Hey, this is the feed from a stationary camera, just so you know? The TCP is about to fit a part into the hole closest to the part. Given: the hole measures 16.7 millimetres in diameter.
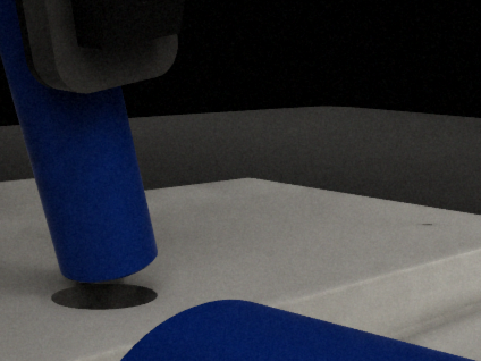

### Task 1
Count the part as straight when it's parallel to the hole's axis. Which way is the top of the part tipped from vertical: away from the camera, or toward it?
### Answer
toward
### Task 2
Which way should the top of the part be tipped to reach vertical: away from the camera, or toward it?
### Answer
away
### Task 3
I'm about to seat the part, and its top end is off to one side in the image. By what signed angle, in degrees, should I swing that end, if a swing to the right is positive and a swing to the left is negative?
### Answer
11°
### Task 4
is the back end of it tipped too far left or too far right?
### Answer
left
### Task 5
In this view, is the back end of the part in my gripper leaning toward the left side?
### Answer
Yes
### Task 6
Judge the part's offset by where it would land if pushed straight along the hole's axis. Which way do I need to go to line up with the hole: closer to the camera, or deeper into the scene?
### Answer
Closer to the camera.
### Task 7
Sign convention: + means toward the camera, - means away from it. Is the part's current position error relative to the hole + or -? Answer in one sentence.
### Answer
The error is -.
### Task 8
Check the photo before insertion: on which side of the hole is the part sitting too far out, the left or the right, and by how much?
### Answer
The right, 1.0 mm
